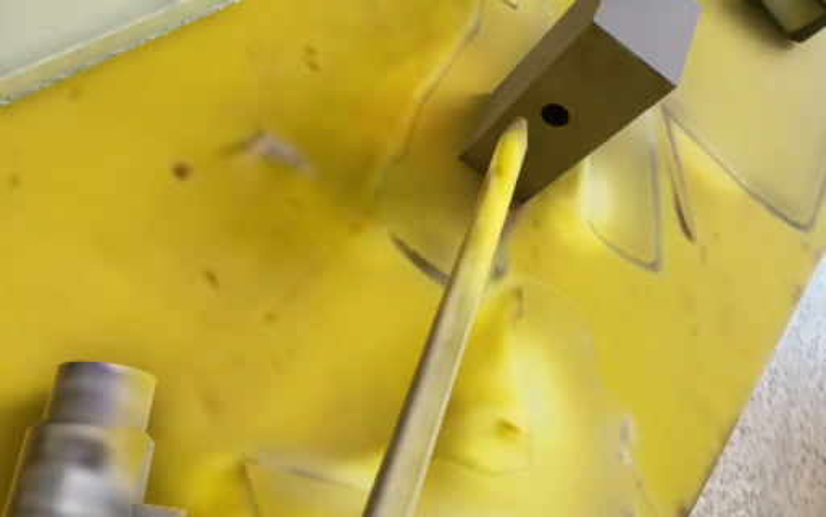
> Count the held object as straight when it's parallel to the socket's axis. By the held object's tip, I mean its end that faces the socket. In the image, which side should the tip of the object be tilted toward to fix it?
Right
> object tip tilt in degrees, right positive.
-4
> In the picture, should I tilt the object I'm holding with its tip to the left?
No
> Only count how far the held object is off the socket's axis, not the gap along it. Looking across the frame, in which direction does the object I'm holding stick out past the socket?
To the left.
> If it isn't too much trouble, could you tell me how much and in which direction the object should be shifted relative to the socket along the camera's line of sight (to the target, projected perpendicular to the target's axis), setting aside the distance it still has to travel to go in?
7 mm away from the camera
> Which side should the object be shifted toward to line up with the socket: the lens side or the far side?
the far side
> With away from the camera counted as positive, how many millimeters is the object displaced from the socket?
-7 mm
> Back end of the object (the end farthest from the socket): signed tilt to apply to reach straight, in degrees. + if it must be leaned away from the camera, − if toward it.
10°
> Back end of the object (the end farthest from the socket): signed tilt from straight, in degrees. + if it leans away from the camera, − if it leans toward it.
-10°
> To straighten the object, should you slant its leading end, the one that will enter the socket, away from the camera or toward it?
toward
